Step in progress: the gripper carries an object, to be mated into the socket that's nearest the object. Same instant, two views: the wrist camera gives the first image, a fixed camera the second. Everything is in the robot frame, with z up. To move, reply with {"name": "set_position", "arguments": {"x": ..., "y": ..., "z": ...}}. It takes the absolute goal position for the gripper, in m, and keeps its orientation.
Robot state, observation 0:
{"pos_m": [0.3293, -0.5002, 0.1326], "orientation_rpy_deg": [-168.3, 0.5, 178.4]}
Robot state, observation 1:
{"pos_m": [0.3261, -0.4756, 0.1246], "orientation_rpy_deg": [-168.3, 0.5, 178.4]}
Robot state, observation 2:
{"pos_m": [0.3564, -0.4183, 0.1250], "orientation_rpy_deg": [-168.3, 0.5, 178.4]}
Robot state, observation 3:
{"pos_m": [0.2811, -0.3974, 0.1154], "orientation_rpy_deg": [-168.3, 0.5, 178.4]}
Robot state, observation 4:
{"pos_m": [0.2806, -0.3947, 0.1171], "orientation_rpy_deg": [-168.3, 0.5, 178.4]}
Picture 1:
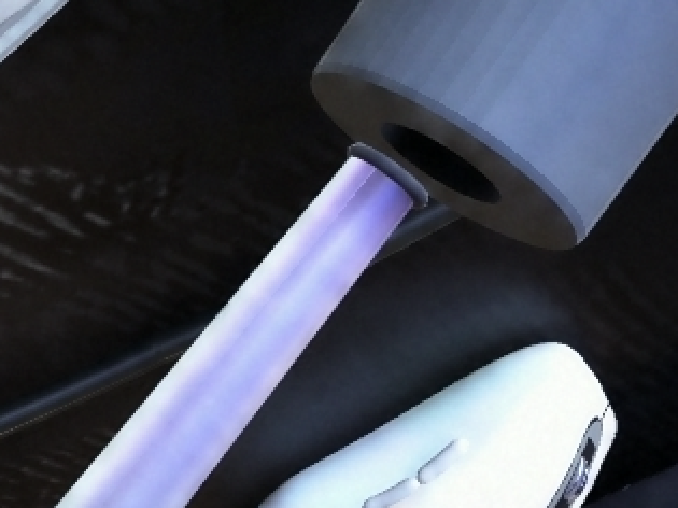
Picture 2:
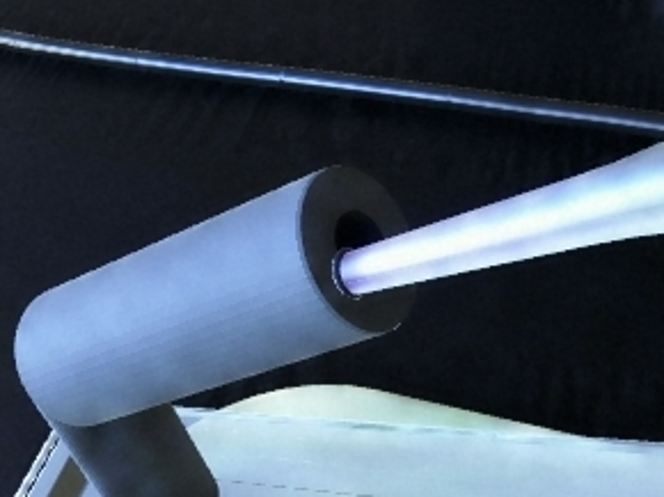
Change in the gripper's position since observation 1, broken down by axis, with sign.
[-0.0455, 0.0809, -0.0075]
